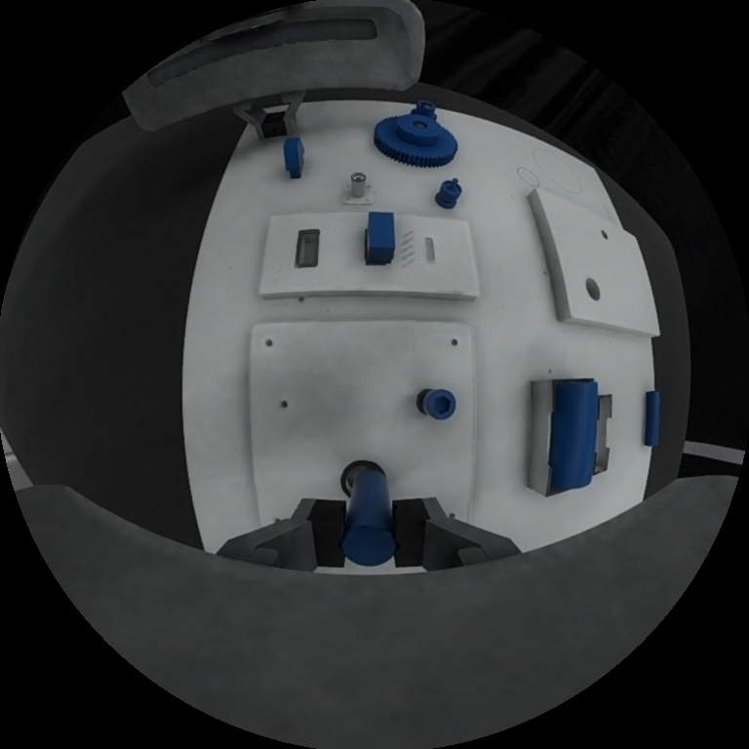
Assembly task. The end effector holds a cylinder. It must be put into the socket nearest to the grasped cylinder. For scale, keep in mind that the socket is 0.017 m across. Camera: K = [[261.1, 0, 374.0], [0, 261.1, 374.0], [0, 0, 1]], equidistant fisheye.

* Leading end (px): (370, 484)
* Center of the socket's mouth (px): (363, 482)
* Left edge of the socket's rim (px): (345, 484)
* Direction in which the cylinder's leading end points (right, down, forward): [0.00, 0.04, 1.00]
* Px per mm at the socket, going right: 2.1
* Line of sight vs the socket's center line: 20°
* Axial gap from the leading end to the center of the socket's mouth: 3.5 mm
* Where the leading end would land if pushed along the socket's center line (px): (370, 482)
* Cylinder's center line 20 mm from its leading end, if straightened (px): (373, 502)
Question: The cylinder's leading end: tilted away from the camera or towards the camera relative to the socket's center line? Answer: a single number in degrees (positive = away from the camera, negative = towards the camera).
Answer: -1
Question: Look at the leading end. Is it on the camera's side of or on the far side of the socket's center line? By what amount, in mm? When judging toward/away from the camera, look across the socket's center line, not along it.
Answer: 0.6 mm to the far side
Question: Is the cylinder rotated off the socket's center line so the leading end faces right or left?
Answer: Right
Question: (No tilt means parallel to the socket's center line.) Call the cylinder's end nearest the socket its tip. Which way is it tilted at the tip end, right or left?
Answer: right
